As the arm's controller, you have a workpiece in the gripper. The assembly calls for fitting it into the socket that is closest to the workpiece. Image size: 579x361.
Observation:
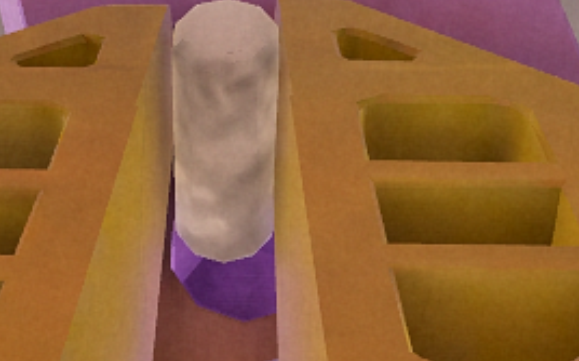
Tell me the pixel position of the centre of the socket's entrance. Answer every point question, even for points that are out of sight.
(247, 246)

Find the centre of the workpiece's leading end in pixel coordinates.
(225, 229)

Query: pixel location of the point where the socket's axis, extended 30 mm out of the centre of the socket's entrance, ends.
(255, 57)

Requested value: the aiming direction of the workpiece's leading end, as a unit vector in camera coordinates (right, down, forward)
[-0.08, 0.72, 0.69]

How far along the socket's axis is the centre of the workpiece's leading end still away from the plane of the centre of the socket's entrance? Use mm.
2.2 mm

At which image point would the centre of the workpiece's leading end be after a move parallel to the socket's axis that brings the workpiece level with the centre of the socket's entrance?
(225, 241)

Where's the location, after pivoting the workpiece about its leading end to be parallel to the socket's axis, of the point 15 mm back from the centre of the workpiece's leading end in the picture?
(227, 140)

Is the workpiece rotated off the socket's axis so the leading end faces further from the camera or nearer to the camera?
Nearer

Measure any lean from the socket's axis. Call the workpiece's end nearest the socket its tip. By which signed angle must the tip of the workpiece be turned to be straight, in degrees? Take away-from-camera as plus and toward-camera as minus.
+13°
